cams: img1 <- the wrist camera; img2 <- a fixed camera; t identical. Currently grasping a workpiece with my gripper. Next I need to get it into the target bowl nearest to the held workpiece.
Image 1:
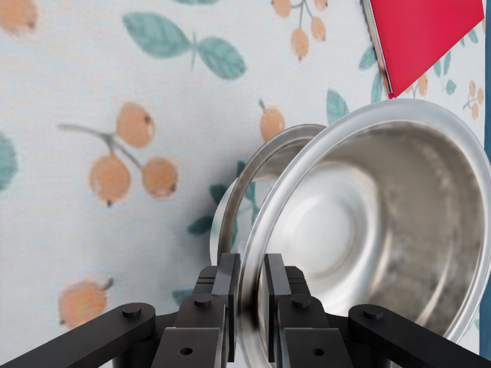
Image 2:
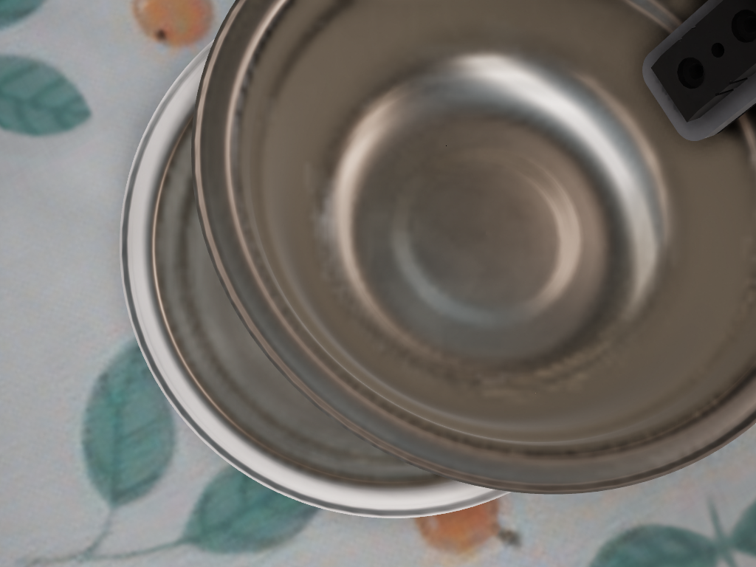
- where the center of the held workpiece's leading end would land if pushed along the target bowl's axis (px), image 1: (290, 232)
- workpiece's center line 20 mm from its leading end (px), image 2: (503, 202)
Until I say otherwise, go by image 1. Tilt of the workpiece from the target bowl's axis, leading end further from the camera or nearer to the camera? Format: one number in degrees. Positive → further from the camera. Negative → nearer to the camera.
11
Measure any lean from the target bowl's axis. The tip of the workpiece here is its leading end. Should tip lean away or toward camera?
toward
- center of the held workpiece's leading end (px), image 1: (320, 237)
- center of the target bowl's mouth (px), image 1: (313, 245)
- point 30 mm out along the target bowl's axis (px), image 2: (393, 225)
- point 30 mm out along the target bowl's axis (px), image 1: (361, 254)
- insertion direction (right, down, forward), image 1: [-0.66, -0.04, 0.75]
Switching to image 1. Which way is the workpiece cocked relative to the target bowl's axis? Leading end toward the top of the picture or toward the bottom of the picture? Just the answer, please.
up
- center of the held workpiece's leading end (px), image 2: (484, 234)
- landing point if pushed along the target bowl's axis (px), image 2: (479, 244)
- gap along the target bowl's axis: 19.1 mm
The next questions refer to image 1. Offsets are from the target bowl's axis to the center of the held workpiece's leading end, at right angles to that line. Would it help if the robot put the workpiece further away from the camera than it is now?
Yes
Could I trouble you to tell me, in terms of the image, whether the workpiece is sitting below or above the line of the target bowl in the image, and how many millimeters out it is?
Above, 4.8 mm
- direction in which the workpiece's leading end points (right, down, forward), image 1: [-0.45, -0.19, 0.87]
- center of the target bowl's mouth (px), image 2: (393, 240)
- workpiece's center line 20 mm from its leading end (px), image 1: (347, 251)
